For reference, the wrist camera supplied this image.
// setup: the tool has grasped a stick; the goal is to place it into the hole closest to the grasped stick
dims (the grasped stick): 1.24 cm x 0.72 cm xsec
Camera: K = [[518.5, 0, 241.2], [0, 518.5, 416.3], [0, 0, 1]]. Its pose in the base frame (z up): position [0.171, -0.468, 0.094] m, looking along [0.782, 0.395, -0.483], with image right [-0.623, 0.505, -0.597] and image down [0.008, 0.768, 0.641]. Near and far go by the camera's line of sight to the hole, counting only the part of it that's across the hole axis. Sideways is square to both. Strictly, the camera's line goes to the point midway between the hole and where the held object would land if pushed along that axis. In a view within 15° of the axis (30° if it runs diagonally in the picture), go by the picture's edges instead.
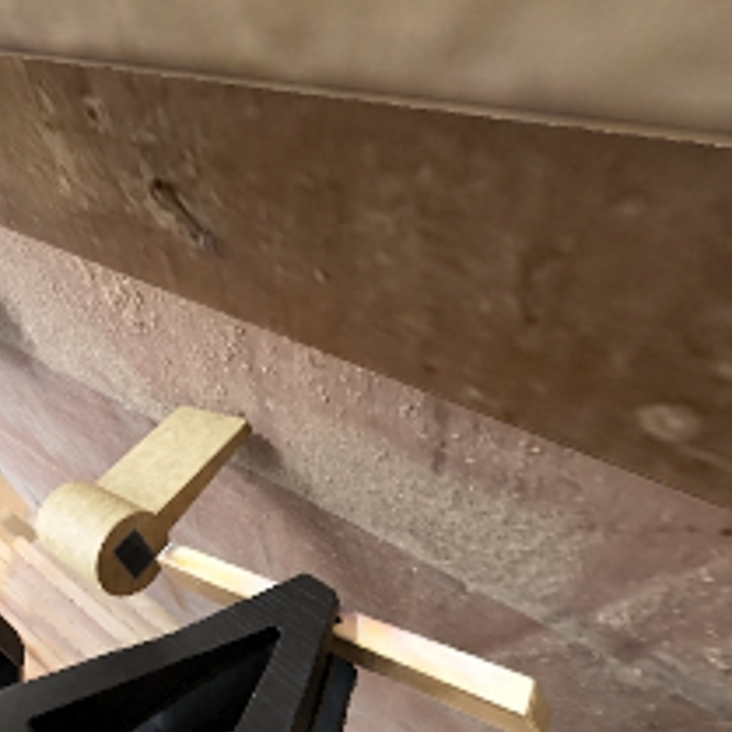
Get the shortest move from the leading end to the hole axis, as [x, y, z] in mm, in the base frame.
[-0.1, -0.3, 3.5]
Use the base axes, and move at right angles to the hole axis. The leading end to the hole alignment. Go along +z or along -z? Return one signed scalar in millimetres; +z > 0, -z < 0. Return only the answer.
4
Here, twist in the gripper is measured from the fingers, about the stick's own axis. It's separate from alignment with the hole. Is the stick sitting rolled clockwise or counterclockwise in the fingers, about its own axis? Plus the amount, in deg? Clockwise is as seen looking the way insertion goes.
Unclear from this view: somewhere between 23° clockwise and 6° counterclockwise. A closer look or another angle would help.
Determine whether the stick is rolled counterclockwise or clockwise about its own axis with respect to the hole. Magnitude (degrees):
Can't tell exactly from this view: probably between 27° clockwise and 3° counterclockwise. I'd look again from closer, or from another side.
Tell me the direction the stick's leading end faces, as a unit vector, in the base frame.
[0.98, -0.19, 0.08]
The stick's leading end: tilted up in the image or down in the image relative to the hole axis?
Down
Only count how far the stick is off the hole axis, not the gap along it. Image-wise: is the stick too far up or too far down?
Too far up
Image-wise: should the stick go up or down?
Down
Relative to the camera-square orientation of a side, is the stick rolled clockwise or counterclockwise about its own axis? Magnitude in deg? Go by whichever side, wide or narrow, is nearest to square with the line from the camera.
Can't tell exactly from this view: somewhere between 40° clockwise and 11° clockwise. I'd look again from closer, or from another side.
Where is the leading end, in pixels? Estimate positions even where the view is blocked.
(170,561)
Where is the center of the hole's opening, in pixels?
(135,554)
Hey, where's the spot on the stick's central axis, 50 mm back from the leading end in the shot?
(307,618)
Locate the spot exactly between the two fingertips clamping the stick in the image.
(328,613)
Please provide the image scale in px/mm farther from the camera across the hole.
2.3
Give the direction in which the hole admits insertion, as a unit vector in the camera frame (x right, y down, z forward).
[-0.72, -0.17, 0.67]
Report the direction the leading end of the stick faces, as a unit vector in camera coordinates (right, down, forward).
[-0.75, -0.09, 0.65]
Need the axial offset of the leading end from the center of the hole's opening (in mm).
14 mm
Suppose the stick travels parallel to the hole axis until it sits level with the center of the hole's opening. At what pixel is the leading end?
(143,546)
